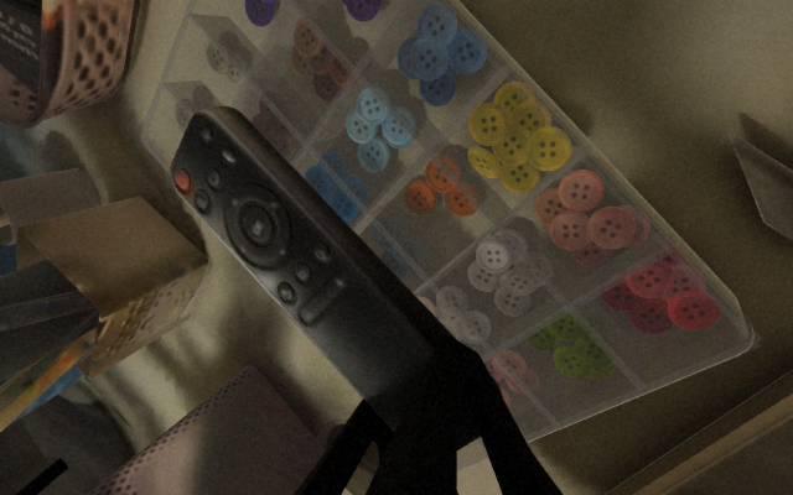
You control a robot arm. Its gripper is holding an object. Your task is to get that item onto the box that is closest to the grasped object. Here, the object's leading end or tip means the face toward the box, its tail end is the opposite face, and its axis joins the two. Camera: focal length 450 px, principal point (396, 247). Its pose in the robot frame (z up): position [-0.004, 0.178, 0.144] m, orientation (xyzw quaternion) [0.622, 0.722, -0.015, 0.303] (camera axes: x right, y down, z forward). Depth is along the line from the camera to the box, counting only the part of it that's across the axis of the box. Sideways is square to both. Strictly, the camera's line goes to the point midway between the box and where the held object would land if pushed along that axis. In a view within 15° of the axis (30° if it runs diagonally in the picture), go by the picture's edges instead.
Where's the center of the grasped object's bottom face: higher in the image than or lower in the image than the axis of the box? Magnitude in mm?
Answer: 12 mm lower
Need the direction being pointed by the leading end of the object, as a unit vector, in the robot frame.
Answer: [0.05, -0.04, -1.00]
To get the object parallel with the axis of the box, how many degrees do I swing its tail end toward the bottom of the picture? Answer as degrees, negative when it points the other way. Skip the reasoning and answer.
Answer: 1
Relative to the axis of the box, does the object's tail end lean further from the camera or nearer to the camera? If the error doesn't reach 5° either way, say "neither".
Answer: neither
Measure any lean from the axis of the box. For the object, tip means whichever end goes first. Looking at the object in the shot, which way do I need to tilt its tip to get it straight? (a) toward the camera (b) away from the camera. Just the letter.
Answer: a
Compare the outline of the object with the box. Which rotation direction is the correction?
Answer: Clockwise
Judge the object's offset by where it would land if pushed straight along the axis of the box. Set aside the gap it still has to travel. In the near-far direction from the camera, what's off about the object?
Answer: It's too far from the camera.
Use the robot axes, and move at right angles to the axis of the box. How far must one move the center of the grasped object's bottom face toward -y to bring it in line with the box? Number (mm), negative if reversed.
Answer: -8
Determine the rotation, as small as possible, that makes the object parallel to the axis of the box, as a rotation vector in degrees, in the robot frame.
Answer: [2, 3, 0]
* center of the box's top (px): (365, 214)
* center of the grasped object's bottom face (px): (339, 274)
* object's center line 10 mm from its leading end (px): (323, 285)
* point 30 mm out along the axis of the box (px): (311, 245)
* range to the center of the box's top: 15.2 cm
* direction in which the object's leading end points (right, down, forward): [0.42, -0.32, 0.85]
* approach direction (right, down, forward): [0.46, -0.36, 0.82]
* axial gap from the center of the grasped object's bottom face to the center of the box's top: 4 mm
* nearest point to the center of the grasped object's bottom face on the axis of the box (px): (359, 218)
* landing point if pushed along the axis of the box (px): (345, 270)
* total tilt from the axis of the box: 3°
